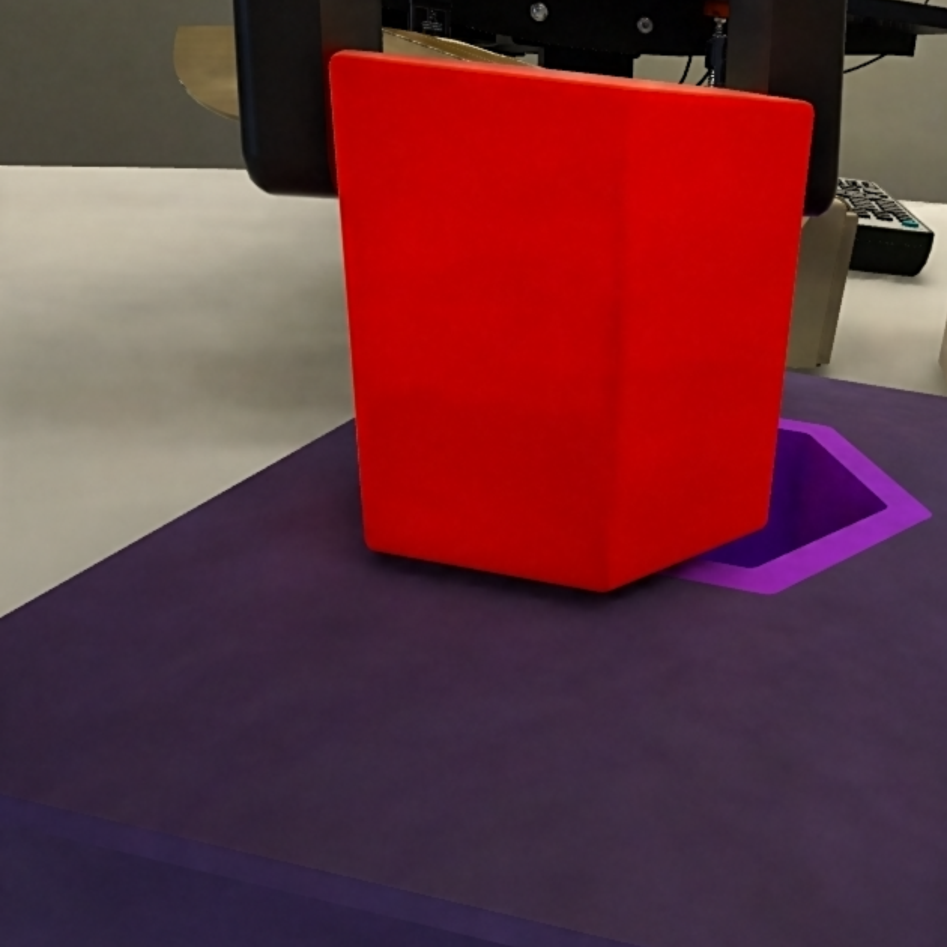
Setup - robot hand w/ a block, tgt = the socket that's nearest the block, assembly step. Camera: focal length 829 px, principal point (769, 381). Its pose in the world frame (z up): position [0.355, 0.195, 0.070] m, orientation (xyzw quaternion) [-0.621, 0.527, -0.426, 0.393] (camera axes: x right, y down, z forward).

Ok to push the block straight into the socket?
Not yet. Move the block 13.0 mm to the right and 11.4 mm away from the viewer. Then push it straight in.
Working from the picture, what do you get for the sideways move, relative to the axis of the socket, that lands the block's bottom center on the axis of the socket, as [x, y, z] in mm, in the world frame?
[13.9, -10.3, 0.0]
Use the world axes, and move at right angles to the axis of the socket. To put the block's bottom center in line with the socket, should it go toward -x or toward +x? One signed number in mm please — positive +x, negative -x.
13.9
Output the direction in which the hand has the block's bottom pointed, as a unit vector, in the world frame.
[0.02, -0.01, -1.00]
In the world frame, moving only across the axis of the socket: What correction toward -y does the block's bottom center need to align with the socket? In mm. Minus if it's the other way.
10.3
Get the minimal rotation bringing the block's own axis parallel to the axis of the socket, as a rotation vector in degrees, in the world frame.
[1, 1, 0]
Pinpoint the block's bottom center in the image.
(560, 494)
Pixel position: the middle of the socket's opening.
(684, 471)
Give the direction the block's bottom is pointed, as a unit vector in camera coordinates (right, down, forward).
[-0.10, 0.93, 0.34]
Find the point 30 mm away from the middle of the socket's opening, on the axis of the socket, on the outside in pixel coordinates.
(707, 212)
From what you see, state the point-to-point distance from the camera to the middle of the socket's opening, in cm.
9.8 cm
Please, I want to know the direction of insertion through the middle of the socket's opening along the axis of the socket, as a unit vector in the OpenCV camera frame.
[-0.12, 0.94, 0.33]
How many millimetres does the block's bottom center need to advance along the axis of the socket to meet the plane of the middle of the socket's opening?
2.4 mm
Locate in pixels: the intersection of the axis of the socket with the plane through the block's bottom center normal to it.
(686, 453)
